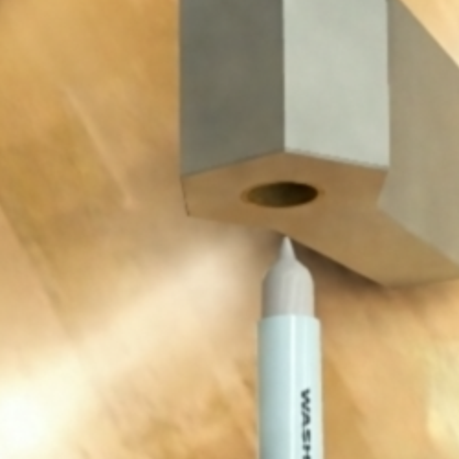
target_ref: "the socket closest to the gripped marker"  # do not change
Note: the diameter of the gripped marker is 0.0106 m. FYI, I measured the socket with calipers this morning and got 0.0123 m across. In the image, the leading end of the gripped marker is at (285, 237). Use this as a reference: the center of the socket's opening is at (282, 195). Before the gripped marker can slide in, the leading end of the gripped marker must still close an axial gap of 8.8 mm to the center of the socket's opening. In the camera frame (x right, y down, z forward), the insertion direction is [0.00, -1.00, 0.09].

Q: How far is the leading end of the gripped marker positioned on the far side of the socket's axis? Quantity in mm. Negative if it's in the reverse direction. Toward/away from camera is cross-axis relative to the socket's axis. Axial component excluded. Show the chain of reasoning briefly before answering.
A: Leading end at (285, 237), socket at (282, 195)
Gap along the axis ≈ 8.8 mm
Pushed straight in, it lands at (285, 186)
Its miss has a component of 8.5 px towards the camera
Scale that way ≈ 2.07 px/mm
Offset = 8.5 / 2.07 = 4.1 mm
Answer: -4.1

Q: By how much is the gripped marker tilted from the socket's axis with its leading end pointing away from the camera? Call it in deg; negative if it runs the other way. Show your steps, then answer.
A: If it were straight, the gripped marker would be seen about 72° from end-on
It's seen about 70° from end-on
Its back end leans 72 - 70 = 2° towards the camera, so its leading end points away from the camera
Answer: 2

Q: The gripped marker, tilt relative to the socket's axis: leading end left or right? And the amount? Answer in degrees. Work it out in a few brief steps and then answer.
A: Leading end at (285, 237)
30 mm back along its center line: (288, 414)
If it were straight, that would be at (288, 415)
The difference has a component of 0.4 px right
At about 6.15 px/mm, that's 0.4 / 6.15 = 0.1 mm
Its back end leans asin(0.1 / 30) = 0° that way
Answer: 0°

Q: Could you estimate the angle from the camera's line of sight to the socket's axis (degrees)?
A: 70
